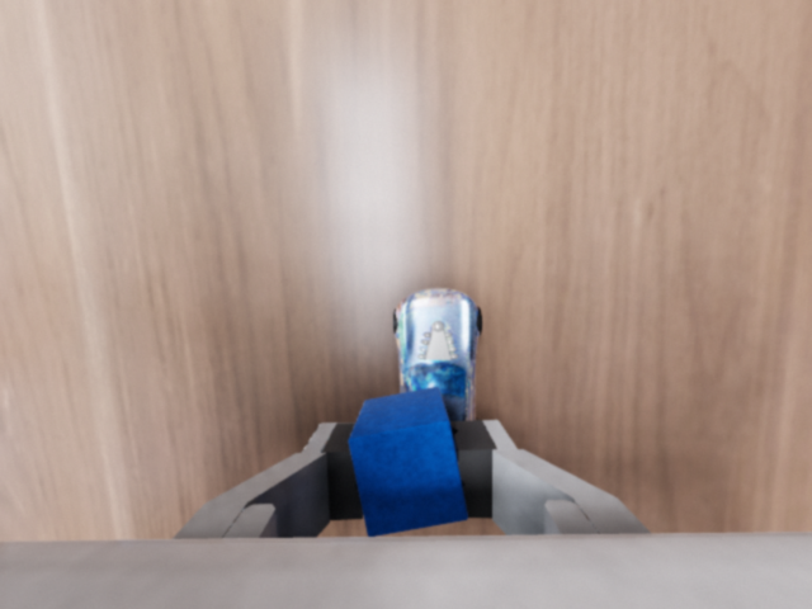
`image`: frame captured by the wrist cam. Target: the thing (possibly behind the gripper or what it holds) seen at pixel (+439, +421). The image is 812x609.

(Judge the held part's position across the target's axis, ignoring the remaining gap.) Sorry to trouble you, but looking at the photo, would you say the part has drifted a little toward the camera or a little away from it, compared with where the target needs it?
toward
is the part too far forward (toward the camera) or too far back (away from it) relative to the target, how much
too far forward, 2 mm
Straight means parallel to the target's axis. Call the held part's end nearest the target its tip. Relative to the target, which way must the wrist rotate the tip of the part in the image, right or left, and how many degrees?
Right, 3 degrees
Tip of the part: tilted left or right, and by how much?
Left by 3°
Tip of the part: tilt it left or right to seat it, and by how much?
Right by 3°
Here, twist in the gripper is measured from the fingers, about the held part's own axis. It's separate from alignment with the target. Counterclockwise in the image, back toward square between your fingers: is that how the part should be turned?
No
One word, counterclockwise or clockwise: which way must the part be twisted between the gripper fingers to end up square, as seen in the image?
clockwise
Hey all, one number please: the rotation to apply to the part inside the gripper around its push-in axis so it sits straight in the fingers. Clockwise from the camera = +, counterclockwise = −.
10°
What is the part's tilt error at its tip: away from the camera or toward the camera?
The tip is off by 4° away from the camera.
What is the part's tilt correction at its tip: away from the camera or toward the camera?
The tip needs 4° toward the camera.
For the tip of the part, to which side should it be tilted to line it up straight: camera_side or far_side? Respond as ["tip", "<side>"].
["tip", "camera_side"]
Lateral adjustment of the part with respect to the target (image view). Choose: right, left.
Right
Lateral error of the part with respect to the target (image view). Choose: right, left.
Left
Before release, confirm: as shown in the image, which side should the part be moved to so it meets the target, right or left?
Right
